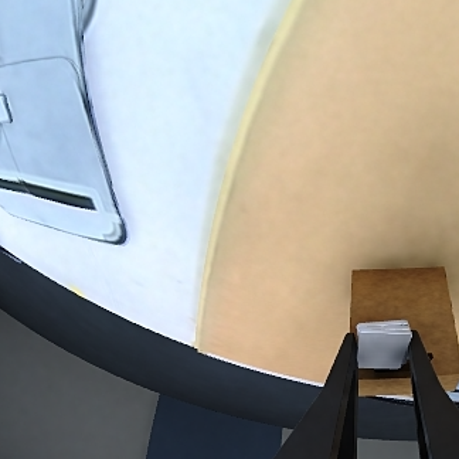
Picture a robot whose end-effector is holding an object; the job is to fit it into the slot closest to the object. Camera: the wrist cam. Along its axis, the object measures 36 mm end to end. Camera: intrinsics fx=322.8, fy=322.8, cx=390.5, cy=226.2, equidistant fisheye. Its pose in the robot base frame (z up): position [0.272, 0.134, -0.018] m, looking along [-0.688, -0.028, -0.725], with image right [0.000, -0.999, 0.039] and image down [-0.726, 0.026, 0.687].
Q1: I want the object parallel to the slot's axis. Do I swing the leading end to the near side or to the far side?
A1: far side
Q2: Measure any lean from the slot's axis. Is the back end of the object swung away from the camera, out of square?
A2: Yes
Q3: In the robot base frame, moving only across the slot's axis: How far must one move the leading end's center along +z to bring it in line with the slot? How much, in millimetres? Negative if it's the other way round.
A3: 0
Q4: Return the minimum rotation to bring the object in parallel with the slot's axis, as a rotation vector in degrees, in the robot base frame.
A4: [0, -3, 1]
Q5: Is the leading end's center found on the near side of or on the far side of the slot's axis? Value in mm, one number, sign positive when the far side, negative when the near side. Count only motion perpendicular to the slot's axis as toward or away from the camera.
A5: -1
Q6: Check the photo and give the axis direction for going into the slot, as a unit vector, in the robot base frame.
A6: [-1.00, 0.00, 0.00]
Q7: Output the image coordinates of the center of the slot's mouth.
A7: x=404, y=363
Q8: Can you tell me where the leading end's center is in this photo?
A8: x=384, y=364
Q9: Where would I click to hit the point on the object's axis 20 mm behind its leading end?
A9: x=383, y=344
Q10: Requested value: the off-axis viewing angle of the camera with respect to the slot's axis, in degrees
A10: 22
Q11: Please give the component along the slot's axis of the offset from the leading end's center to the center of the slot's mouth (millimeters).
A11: 0
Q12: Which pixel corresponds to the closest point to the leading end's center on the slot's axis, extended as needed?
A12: x=404, y=362
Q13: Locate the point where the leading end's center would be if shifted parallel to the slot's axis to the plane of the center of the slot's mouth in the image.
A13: x=384, y=364
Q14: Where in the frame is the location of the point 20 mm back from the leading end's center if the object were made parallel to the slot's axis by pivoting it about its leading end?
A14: x=383, y=346
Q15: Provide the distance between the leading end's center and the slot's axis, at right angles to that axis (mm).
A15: 10
